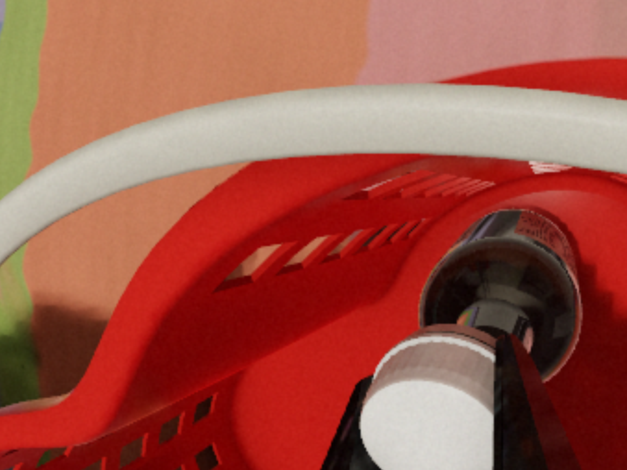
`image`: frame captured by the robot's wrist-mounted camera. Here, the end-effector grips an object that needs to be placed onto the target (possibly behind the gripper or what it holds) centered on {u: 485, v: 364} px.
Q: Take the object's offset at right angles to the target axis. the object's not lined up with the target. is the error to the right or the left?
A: to the left
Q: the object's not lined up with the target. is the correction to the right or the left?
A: to the right
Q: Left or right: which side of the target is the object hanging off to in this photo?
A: left
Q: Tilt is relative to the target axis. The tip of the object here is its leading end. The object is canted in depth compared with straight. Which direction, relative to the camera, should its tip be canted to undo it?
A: Away from the camera
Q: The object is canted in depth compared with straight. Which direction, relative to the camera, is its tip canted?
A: Toward the camera
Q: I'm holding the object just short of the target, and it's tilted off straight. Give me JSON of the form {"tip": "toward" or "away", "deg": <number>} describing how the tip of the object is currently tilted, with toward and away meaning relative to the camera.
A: {"tip": "toward", "deg": 12}
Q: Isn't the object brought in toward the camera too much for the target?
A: Yes
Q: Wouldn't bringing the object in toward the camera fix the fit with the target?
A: No
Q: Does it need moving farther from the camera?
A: Yes.
